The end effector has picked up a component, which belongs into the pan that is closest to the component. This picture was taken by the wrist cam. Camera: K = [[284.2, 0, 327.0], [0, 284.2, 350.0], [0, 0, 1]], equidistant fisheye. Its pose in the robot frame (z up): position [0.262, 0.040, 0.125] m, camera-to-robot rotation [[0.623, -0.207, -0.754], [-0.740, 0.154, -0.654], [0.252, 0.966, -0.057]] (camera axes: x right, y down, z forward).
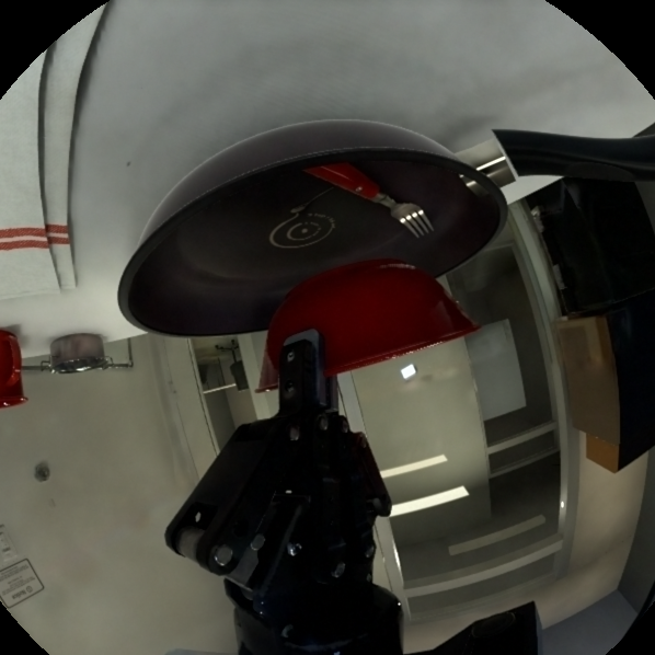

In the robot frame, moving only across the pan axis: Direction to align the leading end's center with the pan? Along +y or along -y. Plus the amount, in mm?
-y, 7.5 mm
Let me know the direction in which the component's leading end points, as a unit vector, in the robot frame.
[-0.01, 0.01, -1.00]
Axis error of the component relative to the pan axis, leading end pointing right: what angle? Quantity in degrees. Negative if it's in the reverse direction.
-1
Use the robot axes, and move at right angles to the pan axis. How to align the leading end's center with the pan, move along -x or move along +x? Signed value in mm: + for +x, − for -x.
-34.0
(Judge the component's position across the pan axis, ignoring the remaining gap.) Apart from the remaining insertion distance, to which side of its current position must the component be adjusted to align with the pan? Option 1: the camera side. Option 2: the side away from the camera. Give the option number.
2
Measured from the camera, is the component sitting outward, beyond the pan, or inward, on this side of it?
Inward
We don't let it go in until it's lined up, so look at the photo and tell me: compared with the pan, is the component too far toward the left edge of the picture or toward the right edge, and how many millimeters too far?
Toward the right edge, 19.0 mm
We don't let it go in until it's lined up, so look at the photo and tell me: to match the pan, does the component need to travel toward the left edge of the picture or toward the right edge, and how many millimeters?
Toward the left edge, 19.0 mm
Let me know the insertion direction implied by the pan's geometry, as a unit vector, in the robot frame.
[0.00, 0.00, -1.00]
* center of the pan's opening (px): x=321, y=286
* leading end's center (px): x=347, y=286
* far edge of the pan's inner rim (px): x=334, y=314
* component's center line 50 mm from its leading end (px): x=366, y=352
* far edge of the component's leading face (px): x=348, y=299
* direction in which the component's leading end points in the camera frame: [-0.27, -0.96, 0.06]
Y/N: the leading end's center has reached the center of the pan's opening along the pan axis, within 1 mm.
no
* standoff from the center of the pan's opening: 13.1 mm
